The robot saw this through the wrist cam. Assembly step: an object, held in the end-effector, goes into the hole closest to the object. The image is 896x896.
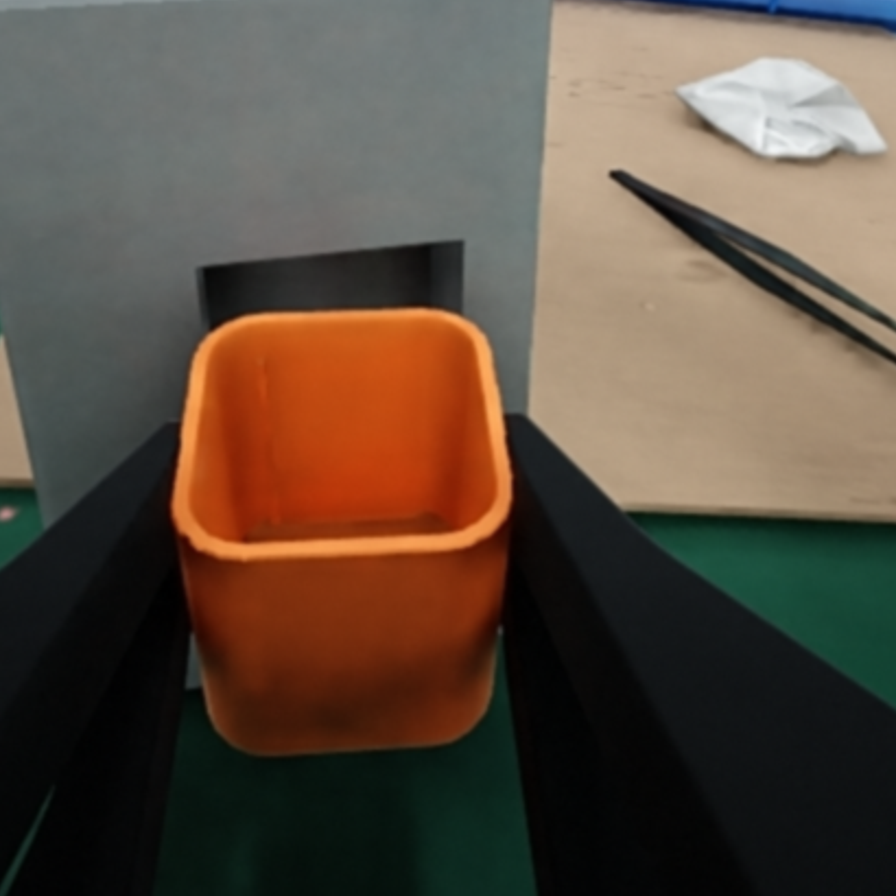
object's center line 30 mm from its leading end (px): [348, 646]

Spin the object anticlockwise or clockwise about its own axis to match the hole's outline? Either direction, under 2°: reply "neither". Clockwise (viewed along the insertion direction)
neither
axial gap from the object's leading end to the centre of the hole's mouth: 8.8 mm
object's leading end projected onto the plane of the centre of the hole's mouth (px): [336, 373]
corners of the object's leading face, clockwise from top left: [226, 312], [457, 304], [447, 507], [248, 516]
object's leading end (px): [346, 417]

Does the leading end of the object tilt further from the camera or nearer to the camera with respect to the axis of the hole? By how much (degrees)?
nearer, 6°
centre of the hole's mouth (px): [337, 372]
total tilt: 10°
